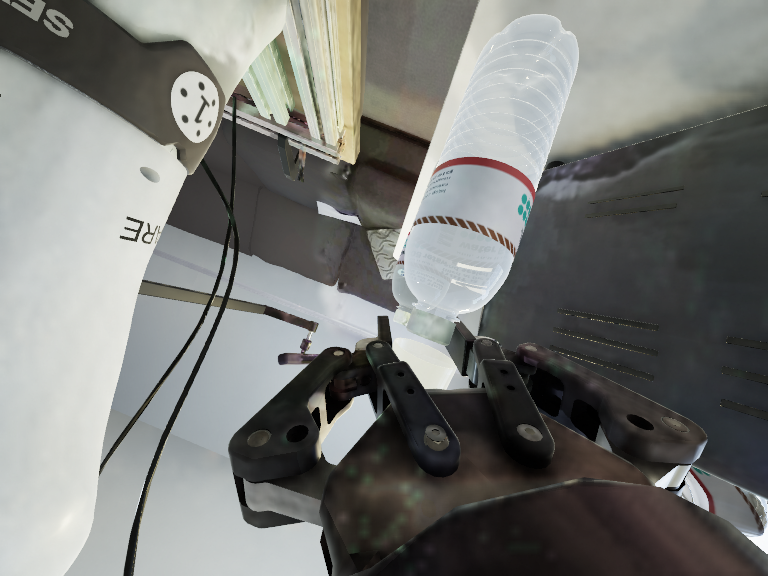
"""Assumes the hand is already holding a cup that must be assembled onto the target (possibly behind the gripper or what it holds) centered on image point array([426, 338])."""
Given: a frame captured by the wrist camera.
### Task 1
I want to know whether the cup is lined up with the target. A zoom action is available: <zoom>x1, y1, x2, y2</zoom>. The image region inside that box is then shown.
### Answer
<zoom>390, 290, 490, 390</zoom>
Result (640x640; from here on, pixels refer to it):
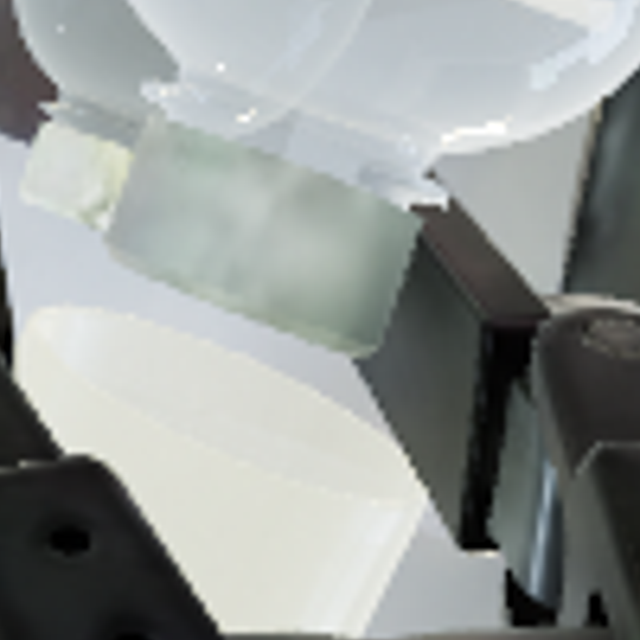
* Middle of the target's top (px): (233, 308)
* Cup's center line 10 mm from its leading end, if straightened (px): (187, 498)
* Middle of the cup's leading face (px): (225, 395)
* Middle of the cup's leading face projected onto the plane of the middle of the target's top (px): (253, 316)

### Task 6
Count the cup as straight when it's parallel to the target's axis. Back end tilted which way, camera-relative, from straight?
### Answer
Away from the camera.

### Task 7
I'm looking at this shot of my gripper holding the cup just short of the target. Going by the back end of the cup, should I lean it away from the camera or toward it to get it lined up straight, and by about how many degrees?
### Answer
Toward the camera, 9°
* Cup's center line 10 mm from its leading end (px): (186, 493)
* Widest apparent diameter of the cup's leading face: 438 px
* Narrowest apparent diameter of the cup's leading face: 101 px
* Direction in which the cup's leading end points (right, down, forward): [0.35, -0.93, -0.07]
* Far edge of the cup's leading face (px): (240, 353)
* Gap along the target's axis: 7.7 mm
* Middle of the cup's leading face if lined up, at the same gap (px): (204, 386)

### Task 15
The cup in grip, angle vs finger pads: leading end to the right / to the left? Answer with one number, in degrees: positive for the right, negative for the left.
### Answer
21
